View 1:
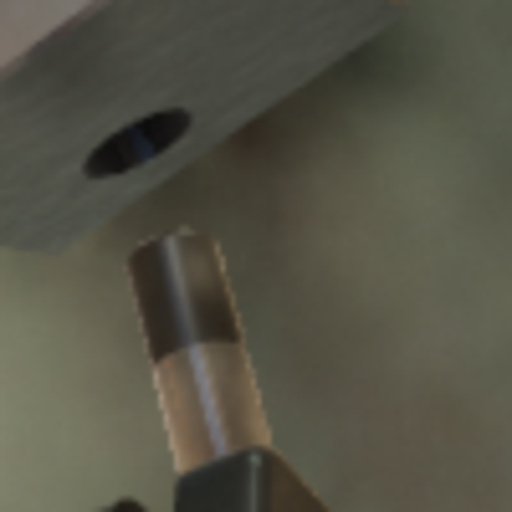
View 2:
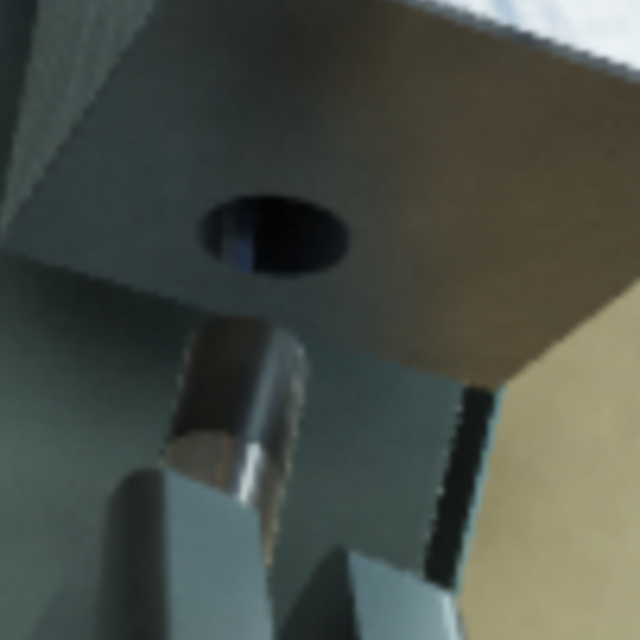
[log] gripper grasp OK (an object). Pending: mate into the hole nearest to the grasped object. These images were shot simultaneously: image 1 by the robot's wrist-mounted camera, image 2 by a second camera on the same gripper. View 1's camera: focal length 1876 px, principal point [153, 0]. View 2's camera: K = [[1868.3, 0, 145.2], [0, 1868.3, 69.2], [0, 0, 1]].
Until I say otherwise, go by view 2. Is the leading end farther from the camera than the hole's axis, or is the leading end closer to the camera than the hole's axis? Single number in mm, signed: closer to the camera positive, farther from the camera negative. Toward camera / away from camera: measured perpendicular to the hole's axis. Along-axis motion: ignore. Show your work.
View 2: leading end at [249, 345], hole at [274, 237]
View 1: leading end at [168, 244], hole at [137, 144]
Let g be the gap along the axis, d the offset away from view 2's camera, and s the offset to the right in view 2
s ≈ -1.1 mm
In view 2 it looks 7.2 mm out along the axis: 0.85 g + 0.52 d = 7.2
In view 1 it looks -1.8 mm across the axis (right is positive): 0.64 d + 0.76 s = -1.8
Solving: g = 9.4 mm, d = -1.5 mm
=> 1.5
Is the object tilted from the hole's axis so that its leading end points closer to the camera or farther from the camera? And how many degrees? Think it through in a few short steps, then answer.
If it were straight, the object would be seen about 62° from end-on
It's seen about 50° from end-on
Its tail end leans 62 - 50 = 12° closer to the camera, so its leading end points farther from the camera
=> farther, 12°
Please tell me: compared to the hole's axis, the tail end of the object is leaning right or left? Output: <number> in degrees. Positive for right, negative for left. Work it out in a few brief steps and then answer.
Leading end at [249, 345]
10 mm back along its center line: [222, 467]
If it were straight, that would be at [237, 488]
The difference has a component of 16.2 px left
At about 16.19 px/mm, that's 16.2 / 16.19 = 1.0 mm
Its tail end leans asin(1.0 / 10) = 6° that way, so its leading end points right
=> -6
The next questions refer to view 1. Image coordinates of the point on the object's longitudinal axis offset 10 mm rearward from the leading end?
[198, 355]
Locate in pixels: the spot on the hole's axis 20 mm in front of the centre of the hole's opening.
[248, 346]
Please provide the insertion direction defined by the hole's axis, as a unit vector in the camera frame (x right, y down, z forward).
[-0.46, -0.80, 0.39]
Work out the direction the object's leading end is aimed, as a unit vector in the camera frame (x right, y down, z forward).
[-0.24, -0.84, 0.48]
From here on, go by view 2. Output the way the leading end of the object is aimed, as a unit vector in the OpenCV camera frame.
[0.21, -0.64, 0.74]
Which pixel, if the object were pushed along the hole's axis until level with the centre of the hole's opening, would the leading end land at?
[259, 224]
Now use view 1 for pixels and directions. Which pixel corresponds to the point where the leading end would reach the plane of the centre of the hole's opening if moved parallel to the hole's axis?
[118, 152]
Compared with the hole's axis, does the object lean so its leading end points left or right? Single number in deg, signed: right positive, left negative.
13
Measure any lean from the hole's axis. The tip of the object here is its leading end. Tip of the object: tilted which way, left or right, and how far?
13° to the right
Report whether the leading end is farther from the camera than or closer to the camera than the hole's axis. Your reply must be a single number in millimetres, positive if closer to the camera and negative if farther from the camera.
0.4
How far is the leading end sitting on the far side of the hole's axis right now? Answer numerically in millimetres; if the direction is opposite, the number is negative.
-0.4
